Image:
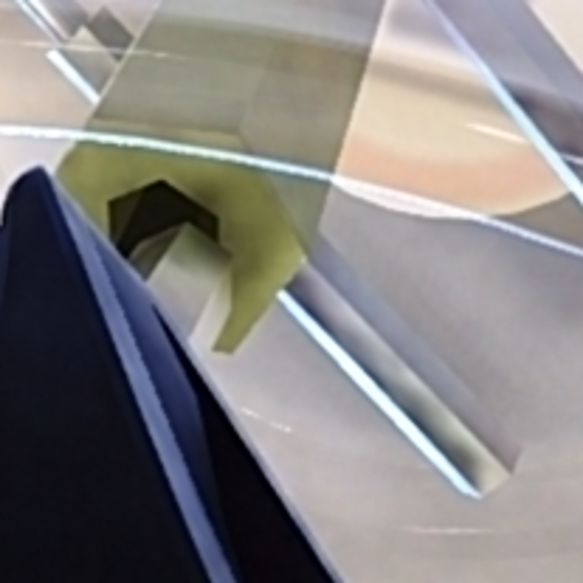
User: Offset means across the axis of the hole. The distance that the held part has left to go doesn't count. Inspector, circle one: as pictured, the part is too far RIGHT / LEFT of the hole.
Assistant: Right
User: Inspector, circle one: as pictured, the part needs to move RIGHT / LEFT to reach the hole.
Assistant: Left
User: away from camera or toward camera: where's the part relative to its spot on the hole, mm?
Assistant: away from camera, 0.7 mm
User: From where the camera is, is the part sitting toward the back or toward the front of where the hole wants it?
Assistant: back
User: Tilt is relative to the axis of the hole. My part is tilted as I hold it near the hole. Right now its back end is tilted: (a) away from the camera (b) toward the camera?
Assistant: b
